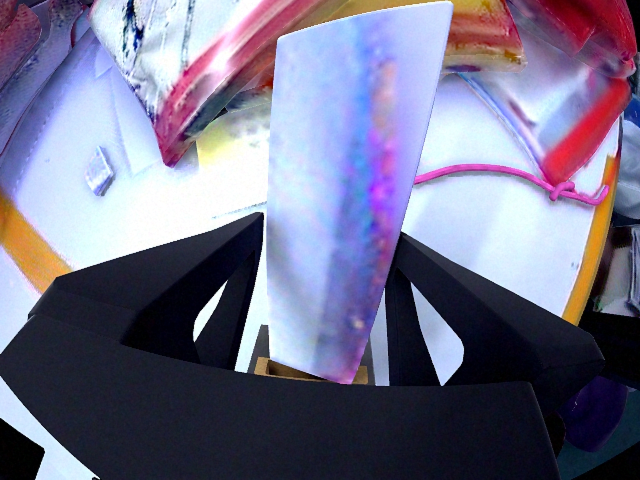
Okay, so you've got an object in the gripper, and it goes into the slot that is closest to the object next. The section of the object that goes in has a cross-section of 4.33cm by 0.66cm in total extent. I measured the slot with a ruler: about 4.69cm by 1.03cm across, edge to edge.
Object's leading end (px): (311, 369)
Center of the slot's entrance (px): (311, 371)
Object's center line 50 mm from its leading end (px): (325, 296)
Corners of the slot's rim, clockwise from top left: (268, 359), (356, 367), (357, 382), (264, 374)
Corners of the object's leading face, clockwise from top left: (274, 350), (353, 377), (350, 387), (269, 360)
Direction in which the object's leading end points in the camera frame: [-0.13, 0.84, 0.52]
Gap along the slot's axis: 0.0053 m
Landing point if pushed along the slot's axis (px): (310, 375)

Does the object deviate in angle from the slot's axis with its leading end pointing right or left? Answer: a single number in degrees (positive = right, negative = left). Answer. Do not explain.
-4

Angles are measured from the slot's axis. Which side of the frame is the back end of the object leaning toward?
Right

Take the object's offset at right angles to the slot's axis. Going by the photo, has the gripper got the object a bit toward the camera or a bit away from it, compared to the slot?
A bit toward the camera, 3.0 mm.

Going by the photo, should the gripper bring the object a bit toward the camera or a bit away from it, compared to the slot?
A bit away from the camera, 3.0 mm.

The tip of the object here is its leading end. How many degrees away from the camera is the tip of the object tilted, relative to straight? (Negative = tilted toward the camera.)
5°

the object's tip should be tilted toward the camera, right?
yes

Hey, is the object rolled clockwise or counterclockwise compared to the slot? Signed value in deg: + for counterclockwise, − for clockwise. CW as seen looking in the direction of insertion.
-14

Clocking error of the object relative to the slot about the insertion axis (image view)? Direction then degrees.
CW 14 deg

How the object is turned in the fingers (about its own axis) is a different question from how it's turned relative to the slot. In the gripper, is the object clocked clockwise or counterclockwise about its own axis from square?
Clockwise
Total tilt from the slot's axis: 7°
